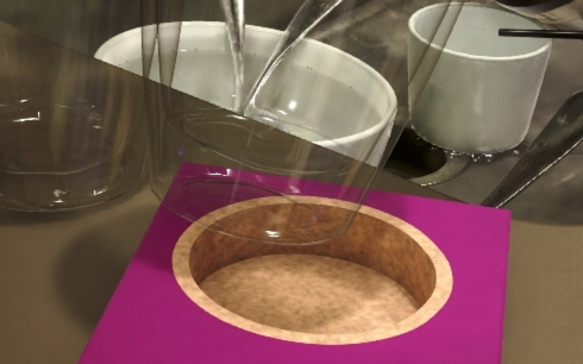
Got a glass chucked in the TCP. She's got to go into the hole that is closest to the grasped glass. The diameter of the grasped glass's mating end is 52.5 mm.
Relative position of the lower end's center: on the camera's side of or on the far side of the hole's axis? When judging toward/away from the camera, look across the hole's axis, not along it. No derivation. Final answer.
far side

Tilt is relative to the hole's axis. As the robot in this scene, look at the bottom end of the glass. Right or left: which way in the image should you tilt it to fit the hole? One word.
right

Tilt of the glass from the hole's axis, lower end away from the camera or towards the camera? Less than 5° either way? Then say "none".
towards

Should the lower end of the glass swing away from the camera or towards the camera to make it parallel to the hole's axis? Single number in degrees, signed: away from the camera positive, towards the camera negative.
10
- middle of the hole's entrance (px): [313, 264]
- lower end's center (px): [247, 209]
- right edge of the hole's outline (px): [436, 274]
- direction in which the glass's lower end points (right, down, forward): [-0.24, 0.91, 0.34]
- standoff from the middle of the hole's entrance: 5.8 mm
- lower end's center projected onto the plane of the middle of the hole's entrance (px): [245, 231]
